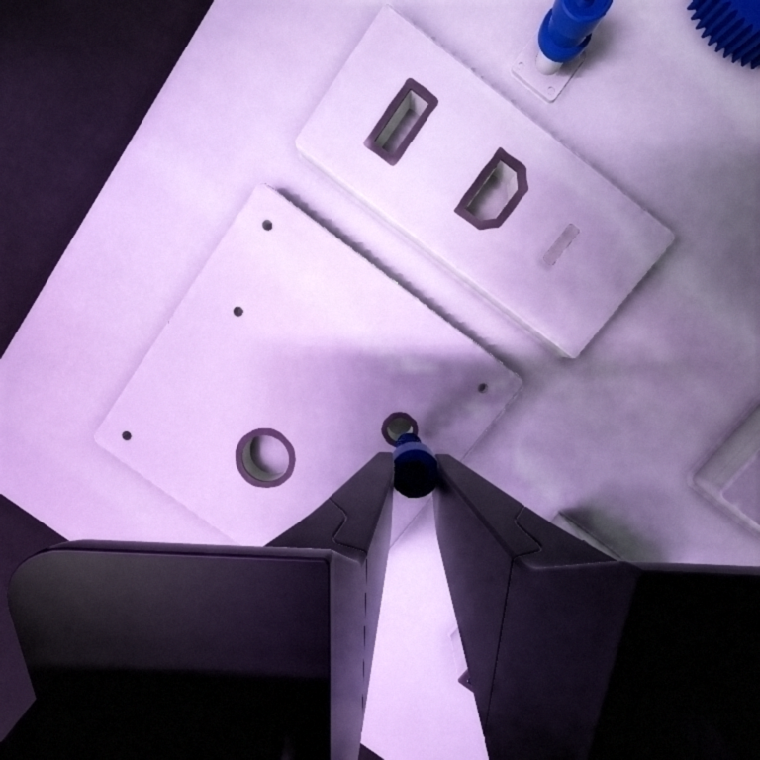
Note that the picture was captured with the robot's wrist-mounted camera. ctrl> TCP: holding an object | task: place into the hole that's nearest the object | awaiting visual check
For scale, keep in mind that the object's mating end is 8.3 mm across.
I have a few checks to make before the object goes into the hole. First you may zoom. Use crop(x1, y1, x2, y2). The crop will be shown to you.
crop(360, 390, 470, 500)
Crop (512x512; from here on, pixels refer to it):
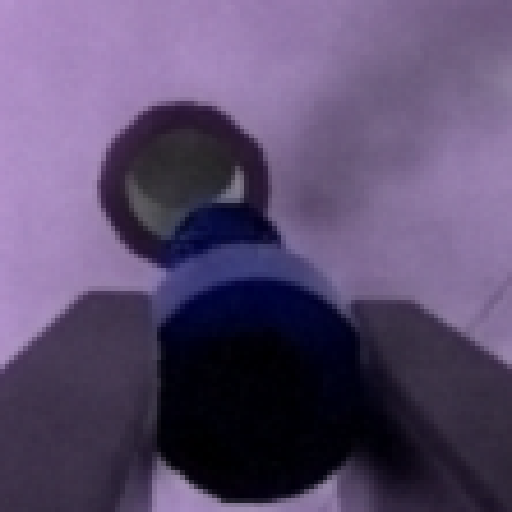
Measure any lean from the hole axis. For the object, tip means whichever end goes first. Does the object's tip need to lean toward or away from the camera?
It needs to lean toward the camera.
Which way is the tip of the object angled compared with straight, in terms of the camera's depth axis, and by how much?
Away from the camera, 2°
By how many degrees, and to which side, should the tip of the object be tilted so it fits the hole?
2° to the right
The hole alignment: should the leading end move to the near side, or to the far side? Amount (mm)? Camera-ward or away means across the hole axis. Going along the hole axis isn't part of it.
near side, 3 mm
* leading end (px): (224, 256)
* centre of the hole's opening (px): (184, 188)
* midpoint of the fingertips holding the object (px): (225, 379)
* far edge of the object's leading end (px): (229, 314)
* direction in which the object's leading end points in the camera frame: [0.01, -0.10, 1.00]
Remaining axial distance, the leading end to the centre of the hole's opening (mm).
Unclear from nearly end-on: about 0 to 10 mm. A side view would help.
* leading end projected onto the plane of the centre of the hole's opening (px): (221, 226)
